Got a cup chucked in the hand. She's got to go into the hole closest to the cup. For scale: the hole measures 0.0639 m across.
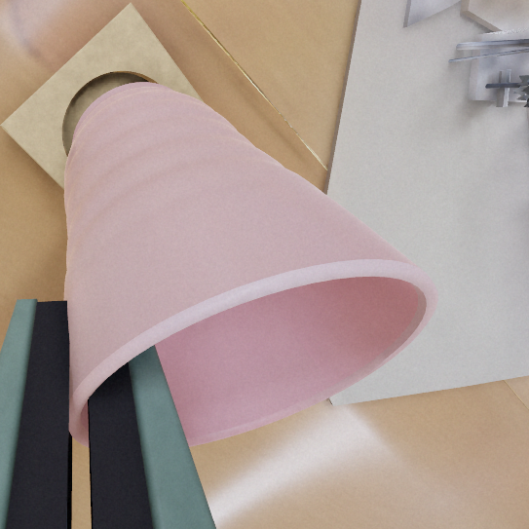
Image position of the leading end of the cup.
x=133, y=142
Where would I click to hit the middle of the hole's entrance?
x=122, y=133
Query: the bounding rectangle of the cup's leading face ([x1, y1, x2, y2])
[72, 81, 191, 190]
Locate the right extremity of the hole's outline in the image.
x=179, y=132
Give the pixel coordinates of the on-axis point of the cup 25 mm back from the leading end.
x=149, y=171
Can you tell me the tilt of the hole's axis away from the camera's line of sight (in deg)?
13
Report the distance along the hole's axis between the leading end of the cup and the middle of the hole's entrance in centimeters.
Hard to tell when looking along the axis: probably 0.80 to 2.50 cm. A side view would help.
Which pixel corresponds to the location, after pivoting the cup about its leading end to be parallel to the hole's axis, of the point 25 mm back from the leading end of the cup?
x=147, y=152
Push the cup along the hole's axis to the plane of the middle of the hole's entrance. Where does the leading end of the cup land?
x=126, y=137
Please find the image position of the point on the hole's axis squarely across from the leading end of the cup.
x=128, y=138
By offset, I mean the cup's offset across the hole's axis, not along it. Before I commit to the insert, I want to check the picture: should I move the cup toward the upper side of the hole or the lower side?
Move it toward the upper side in the picture.
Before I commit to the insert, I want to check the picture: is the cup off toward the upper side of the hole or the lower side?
It's off toward the lower side in the picture.
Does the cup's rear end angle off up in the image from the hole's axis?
no
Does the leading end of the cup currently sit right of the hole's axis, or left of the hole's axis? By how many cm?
0.23 cm right
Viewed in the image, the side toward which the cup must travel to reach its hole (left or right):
Left
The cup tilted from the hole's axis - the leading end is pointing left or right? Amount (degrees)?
4° left
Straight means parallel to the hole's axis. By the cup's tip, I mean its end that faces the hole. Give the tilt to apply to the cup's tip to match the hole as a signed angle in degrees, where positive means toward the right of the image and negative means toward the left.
+4°
